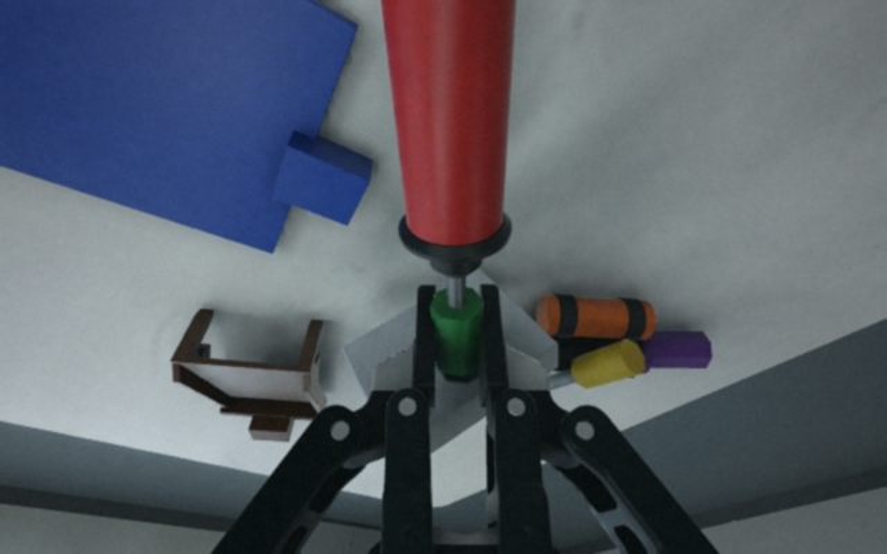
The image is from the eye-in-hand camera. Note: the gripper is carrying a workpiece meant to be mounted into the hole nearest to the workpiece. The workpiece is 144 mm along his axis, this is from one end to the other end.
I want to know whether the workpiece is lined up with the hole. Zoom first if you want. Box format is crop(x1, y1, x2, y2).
crop(310, 220, 600, 510)
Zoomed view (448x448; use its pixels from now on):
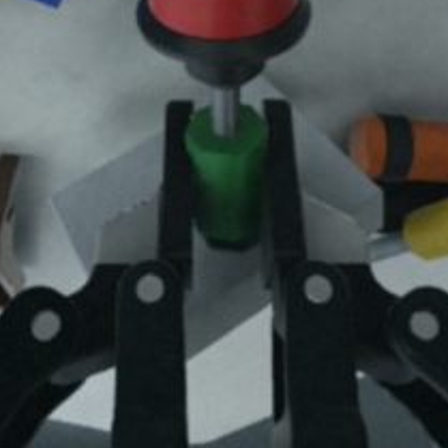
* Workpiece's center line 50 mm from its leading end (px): (224, 40)
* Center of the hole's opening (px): (235, 214)
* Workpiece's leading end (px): (228, 212)
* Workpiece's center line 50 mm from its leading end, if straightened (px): (180, 61)

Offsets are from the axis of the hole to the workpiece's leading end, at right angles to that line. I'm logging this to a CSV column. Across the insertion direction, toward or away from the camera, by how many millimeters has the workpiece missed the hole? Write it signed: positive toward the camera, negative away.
9.8

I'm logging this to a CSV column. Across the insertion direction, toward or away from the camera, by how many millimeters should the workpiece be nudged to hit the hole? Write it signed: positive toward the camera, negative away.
-9.8
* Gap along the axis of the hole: 1.64 cm

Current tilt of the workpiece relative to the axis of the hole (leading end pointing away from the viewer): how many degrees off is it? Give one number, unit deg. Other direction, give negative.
-4

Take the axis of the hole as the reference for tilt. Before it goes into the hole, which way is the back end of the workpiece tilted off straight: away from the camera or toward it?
The back end is tilted 4° away from the camera.
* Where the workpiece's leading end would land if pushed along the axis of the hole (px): (240, 247)
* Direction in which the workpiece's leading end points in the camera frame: [0.04, 0.76, 0.64]

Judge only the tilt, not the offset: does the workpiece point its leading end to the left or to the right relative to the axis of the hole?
Left
